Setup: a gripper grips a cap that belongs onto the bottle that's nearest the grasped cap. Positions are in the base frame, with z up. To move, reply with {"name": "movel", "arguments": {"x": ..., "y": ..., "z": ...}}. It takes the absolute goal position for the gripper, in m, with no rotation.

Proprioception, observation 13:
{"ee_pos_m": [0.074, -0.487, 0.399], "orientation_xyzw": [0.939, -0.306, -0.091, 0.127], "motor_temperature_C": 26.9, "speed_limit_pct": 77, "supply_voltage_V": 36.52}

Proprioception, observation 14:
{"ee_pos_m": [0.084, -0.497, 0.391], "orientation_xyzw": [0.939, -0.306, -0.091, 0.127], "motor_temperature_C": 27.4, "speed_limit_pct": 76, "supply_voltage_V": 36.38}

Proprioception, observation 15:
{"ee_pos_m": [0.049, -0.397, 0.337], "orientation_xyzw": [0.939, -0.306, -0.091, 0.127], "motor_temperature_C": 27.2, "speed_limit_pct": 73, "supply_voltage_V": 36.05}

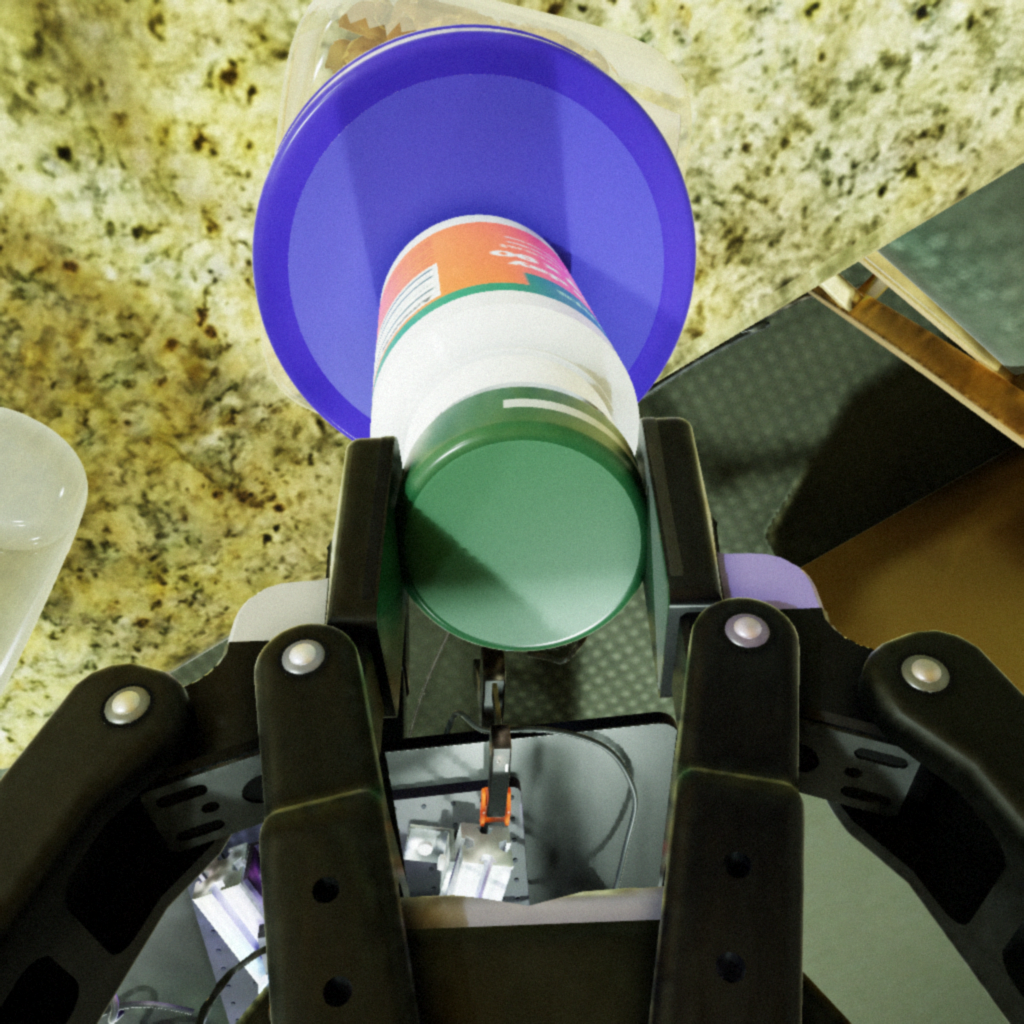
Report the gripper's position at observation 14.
[0.084, -0.497, 0.391]
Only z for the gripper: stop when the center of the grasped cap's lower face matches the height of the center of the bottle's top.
{"name": "movel", "arguments": {"x": 0.049, "y": -0.397, "z": 0.329}}
